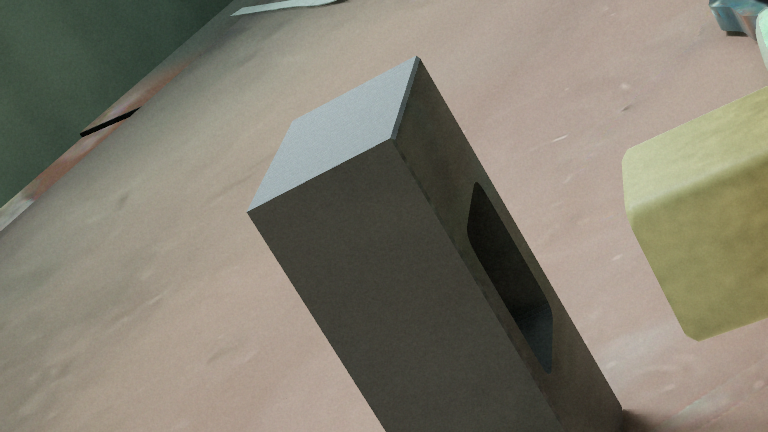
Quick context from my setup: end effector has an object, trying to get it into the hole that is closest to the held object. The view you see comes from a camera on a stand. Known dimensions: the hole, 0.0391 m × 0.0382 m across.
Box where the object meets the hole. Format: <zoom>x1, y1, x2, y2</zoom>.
<zoom>348, 12, 768, 432</zoom>
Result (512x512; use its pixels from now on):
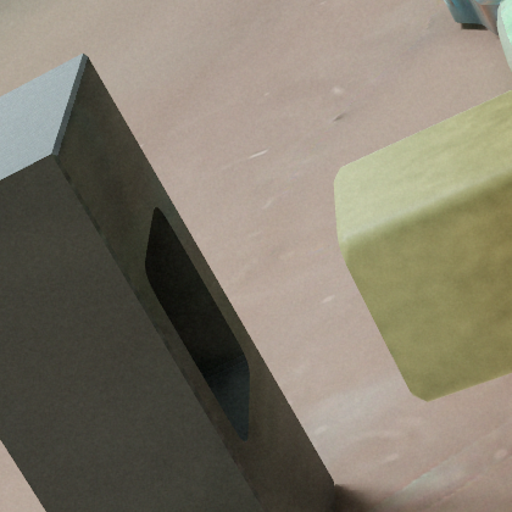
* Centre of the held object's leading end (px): [371, 287]
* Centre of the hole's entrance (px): [199, 321]
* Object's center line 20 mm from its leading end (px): [471, 246]
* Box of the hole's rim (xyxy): [142, 198, 250, 452]
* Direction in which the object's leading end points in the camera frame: [-0.88, 0.38, 0.29]
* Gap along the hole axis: 29.8 mm
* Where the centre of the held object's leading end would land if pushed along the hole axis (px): [230, 353]
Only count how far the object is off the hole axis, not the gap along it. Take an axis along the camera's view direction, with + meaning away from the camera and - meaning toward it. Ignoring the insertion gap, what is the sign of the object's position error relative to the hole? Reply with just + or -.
+
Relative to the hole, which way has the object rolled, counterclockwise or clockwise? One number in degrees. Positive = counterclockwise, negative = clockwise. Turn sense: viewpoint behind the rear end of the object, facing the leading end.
4
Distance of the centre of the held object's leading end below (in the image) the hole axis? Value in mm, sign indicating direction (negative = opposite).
7.9
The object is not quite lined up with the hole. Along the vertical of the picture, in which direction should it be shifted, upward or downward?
Upward
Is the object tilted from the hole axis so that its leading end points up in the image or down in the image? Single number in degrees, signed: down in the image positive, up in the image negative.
-3
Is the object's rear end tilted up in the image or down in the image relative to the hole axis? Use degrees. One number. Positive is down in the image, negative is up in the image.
3
